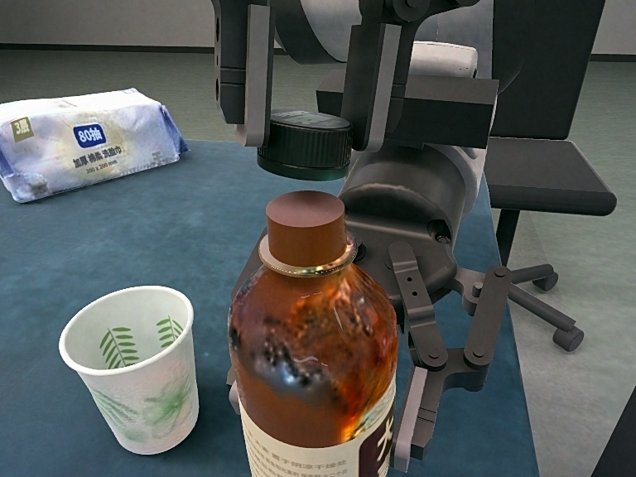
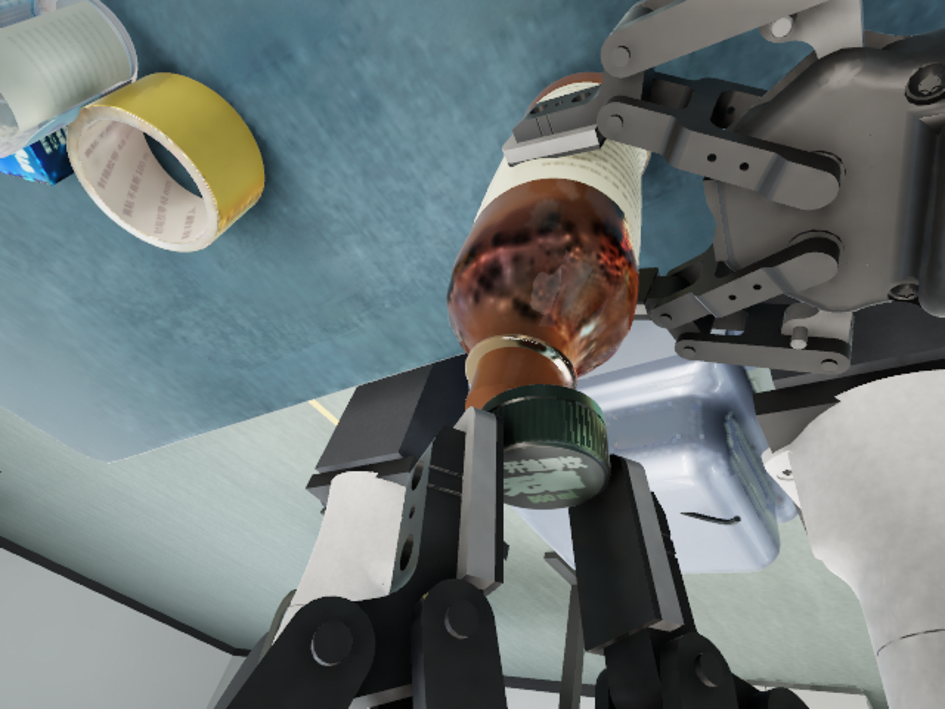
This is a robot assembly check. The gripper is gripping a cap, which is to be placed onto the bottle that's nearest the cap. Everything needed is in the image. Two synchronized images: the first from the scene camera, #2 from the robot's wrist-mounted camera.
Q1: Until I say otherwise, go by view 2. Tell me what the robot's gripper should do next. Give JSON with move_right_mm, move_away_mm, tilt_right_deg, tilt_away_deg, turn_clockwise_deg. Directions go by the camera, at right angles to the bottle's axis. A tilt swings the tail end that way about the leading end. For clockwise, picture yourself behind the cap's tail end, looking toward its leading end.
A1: {"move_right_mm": -8.1, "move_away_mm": 10.8, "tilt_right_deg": -10, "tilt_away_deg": 0, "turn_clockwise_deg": 0}
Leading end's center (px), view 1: (303, 166)
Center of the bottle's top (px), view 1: (305, 207)
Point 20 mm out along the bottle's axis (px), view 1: (303, 146)
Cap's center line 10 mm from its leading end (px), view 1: (306, 136)
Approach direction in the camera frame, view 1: [0.02, 0.86, 0.52]
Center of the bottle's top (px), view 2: (509, 415)
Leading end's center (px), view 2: (540, 423)
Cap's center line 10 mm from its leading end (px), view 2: (541, 459)
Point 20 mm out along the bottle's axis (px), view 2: (494, 479)
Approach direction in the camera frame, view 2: [0.23, -0.71, 0.67]
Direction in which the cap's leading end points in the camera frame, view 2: [0.06, -0.73, 0.68]
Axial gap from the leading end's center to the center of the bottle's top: 8 mm
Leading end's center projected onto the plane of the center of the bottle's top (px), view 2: (545, 397)
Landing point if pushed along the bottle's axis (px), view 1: (303, 189)
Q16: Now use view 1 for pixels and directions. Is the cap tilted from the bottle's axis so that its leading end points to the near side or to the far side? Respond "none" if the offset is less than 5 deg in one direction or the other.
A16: Near side
